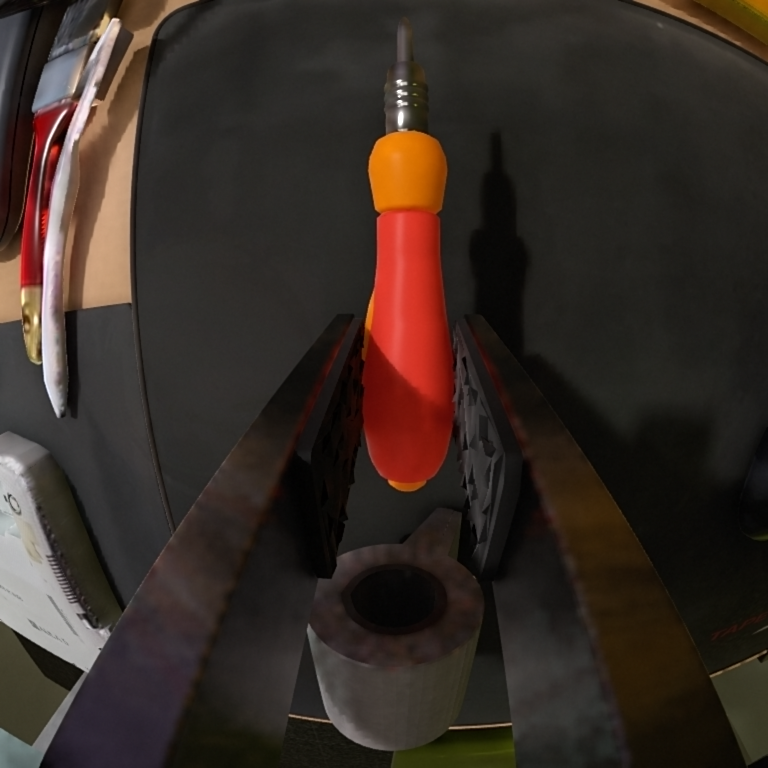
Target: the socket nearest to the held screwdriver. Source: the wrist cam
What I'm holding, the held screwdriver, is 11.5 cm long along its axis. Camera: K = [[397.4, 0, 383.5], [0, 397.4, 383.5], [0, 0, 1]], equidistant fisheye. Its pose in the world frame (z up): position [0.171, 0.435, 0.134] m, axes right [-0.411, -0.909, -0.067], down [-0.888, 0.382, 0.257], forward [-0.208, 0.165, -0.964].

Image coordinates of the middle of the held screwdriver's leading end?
x=407, y=487
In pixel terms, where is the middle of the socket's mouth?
x=393, y=596
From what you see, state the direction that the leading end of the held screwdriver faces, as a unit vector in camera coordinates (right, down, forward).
[0.01, 0.97, 0.25]
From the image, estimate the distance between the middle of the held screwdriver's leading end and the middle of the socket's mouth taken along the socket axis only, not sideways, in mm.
34.8
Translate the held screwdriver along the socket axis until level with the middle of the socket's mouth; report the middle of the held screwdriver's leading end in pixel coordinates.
x=404, y=589
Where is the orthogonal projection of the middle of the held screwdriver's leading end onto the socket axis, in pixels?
x=394, y=493
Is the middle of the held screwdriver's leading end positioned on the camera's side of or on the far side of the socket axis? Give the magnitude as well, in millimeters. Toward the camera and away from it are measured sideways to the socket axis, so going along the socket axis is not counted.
2.8 mm to the far side
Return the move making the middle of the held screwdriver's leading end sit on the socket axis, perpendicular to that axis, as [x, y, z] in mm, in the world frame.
[1.2, 2.8, 2.9]
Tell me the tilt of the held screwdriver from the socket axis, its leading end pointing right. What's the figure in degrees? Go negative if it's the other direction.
0
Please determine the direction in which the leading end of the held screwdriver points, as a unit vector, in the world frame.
[-0.91, 0.40, 0.01]
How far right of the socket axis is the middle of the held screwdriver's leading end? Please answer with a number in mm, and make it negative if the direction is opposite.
+3.1
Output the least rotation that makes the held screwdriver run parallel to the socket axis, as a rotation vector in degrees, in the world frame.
[0, 0, 0]
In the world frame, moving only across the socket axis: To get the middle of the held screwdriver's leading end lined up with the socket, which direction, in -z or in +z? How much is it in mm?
2.9 mm +z
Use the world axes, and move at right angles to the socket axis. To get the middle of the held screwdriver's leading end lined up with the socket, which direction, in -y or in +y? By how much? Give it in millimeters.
2.8 mm +y
